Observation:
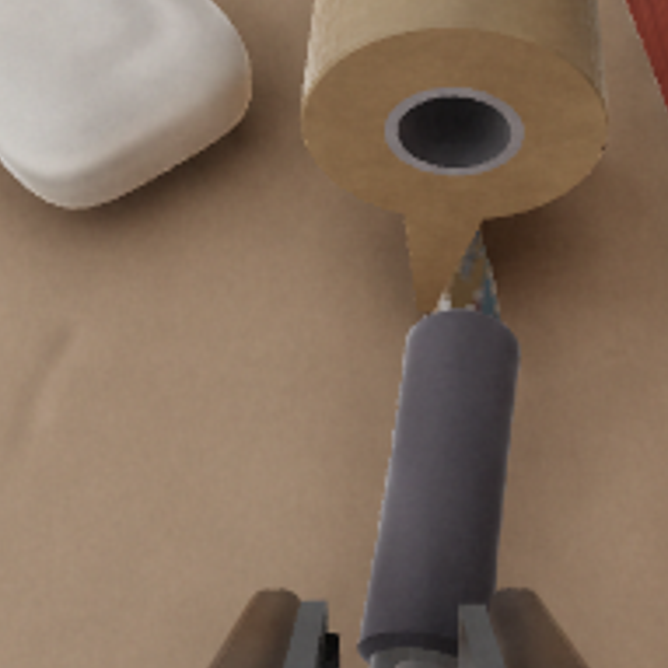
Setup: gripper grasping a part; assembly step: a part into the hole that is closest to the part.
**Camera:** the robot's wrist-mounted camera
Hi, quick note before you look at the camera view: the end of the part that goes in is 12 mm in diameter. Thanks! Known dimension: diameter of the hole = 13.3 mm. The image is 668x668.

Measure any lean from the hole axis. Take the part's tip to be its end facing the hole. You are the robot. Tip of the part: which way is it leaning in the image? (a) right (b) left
a
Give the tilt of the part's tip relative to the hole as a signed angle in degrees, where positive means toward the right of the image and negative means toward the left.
+5°
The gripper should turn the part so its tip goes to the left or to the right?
So the tip goes to the left.
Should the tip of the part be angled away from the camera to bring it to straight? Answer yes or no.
no
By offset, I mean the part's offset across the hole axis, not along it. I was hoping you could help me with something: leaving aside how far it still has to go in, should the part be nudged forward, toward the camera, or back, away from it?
forward
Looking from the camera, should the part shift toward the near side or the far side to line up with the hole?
Near side
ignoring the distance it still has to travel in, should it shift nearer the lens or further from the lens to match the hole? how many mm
nearer the lens, 2 mm
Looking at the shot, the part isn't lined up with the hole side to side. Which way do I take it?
Left
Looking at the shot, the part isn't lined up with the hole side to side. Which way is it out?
Right
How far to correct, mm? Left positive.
3 mm
